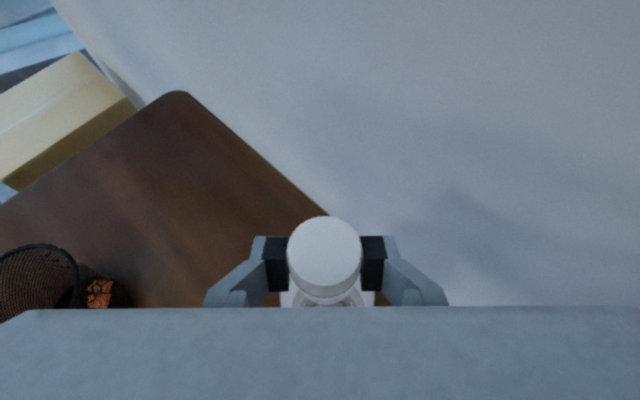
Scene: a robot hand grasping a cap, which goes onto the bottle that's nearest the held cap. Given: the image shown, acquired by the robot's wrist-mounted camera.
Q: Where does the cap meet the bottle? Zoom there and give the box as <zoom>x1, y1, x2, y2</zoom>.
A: <zoom>270, 210, 410, 350</zoom>
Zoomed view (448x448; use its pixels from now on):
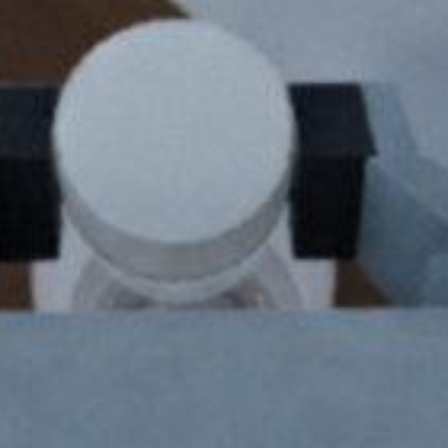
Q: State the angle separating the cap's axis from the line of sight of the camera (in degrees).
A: 17°
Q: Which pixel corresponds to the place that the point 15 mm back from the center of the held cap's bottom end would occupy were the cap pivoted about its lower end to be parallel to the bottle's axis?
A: [172, 136]
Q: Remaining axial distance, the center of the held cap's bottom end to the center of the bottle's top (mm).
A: Unclear from nearly end-on: probably 22 to 41 mm. A side view would settle it.
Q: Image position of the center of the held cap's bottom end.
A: [174, 170]
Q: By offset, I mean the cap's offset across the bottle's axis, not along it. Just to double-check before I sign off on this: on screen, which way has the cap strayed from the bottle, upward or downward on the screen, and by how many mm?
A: Downward, 4.4 mm
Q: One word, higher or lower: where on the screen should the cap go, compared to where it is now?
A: higher
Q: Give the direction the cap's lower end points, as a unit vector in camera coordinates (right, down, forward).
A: [0.01, 0.46, 0.89]
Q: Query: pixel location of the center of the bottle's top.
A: [178, 196]
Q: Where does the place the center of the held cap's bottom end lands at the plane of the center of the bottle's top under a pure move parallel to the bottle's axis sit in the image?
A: [178, 222]
